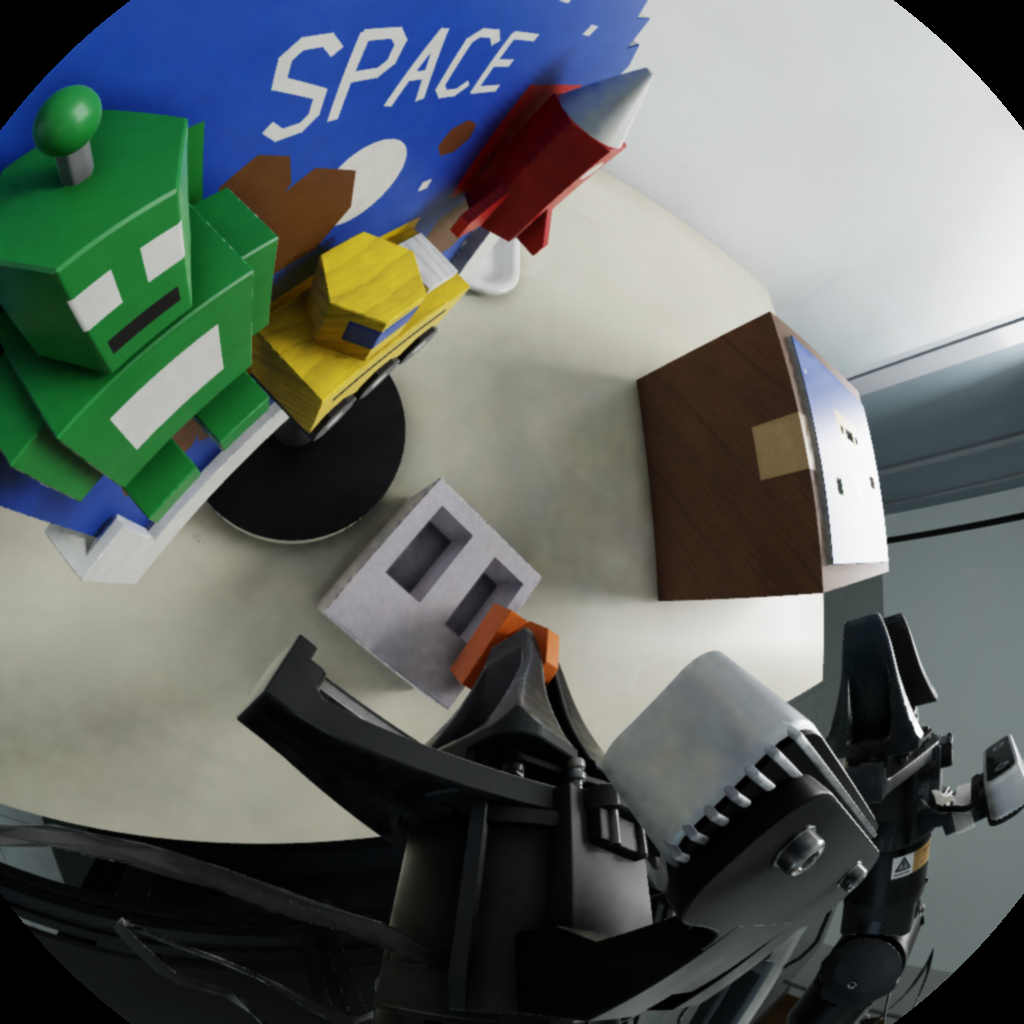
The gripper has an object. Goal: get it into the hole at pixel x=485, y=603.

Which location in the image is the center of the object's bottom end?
(485, 645)
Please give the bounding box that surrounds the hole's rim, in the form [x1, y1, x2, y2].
[444, 556, 523, 650]
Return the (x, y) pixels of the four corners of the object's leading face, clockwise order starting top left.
(494, 602), (521, 621), (477, 686), (448, 669)
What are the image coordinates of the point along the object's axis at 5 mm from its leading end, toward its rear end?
(489, 648)
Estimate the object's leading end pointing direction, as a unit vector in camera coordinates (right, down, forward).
[-0.40, 0.03, 0.92]
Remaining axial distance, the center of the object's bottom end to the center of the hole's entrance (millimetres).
7 mm
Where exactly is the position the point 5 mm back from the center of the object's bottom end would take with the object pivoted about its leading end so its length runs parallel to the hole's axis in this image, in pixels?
(490, 646)
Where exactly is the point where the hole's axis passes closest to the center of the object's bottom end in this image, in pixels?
(491, 603)
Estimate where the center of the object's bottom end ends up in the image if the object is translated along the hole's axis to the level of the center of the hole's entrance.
(479, 644)
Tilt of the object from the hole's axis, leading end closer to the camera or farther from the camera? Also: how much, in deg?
farther, 5°
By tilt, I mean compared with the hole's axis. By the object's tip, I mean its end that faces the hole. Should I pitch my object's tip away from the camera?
No.
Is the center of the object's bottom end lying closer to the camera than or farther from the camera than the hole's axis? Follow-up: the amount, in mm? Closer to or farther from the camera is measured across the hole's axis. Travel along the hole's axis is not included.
0 mm
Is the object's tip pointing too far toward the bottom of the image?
No
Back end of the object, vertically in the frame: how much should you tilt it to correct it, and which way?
9°, up
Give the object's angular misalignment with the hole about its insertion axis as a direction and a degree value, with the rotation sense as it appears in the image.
anticlockwise 7 deg
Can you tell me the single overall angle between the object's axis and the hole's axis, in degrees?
10°
